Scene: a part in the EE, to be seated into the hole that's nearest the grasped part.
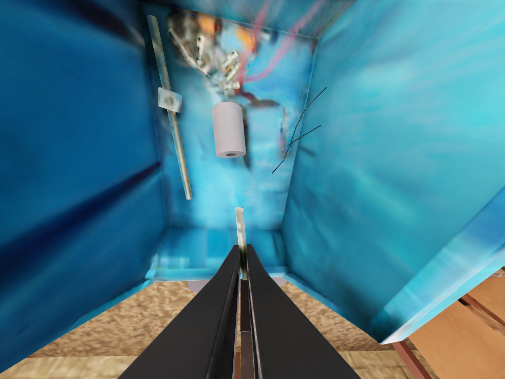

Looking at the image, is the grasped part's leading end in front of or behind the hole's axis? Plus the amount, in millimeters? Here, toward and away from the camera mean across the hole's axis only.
Can't tell exactly from this view: probably between 3.0 mm behind and 14.0 mm behind. I'd look again from closer, or from another side.

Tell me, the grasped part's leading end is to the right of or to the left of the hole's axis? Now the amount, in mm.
2.2 mm right

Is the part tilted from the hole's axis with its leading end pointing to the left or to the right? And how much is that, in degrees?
0.4° right
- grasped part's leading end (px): [239, 207]
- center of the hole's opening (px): [231, 154]
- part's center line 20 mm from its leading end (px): [241, 237]
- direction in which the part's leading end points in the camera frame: [-0.08, -1.00, 0.01]
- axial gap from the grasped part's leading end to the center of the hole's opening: 33.7 mm
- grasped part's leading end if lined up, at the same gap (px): [235, 208]
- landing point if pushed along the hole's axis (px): [234, 156]
